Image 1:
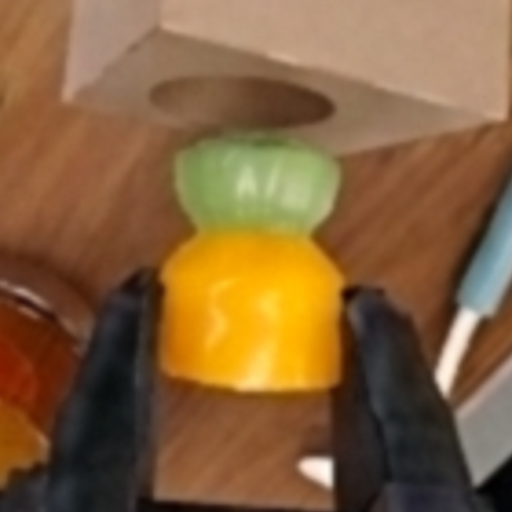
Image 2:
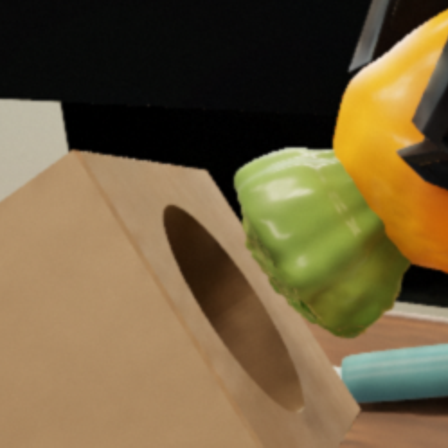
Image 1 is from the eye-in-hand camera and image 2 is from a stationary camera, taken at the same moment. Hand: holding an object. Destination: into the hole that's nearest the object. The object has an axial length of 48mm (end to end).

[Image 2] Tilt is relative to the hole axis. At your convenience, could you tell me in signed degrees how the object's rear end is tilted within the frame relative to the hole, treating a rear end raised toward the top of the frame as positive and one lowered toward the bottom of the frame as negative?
-2°

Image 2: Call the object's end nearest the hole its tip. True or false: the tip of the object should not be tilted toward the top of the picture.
True

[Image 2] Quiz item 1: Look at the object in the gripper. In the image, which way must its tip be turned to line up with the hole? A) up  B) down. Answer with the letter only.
B

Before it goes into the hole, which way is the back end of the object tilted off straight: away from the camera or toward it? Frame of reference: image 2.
The back end is tilted 2° away from the camera.

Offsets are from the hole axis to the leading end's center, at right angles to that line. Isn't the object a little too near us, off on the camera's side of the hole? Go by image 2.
No

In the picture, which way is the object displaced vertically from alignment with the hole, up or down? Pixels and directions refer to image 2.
Up
